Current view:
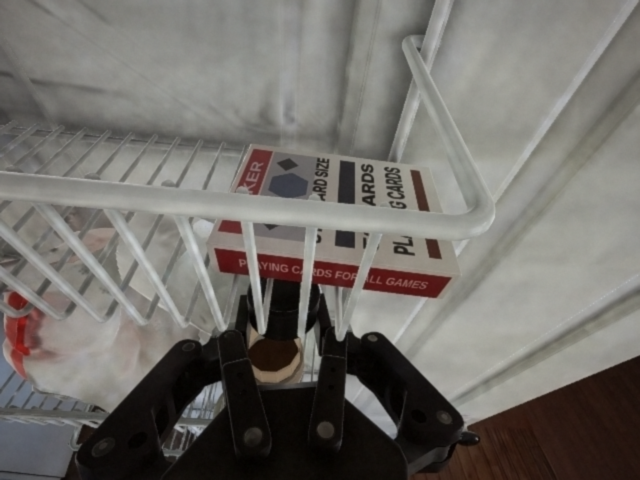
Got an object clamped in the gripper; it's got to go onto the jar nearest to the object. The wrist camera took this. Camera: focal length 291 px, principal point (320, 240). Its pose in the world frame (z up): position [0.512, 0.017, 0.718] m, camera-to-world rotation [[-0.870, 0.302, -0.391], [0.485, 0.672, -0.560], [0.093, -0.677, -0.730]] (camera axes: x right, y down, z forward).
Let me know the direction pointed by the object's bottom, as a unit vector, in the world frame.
[0.09, 0.16, -0.98]
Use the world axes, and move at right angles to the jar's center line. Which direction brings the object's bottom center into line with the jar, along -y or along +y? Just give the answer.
+y
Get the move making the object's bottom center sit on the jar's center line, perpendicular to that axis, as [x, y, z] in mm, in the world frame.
[12.4, 10.1, 0.0]
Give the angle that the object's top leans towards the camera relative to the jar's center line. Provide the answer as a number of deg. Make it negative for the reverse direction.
-11
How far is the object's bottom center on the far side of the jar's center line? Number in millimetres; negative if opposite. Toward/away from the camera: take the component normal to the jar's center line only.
14.1
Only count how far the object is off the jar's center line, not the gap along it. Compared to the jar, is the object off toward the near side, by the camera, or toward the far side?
Toward the far side, 14.1 mm.
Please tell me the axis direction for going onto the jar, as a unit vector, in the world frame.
[0.00, 0.00, -1.00]
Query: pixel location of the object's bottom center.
(283, 311)
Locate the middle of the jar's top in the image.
(272, 344)
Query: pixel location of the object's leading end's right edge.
(317, 309)
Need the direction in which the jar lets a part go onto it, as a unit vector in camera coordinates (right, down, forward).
[-0.09, 0.68, 0.73]
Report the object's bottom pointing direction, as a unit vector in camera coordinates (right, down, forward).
[-0.09, 0.80, 0.59]
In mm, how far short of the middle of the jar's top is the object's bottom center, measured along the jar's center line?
15.8 mm
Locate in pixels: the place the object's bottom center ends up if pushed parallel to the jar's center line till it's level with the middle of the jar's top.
(283, 323)
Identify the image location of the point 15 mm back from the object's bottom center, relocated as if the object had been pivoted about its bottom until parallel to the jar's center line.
(283, 299)
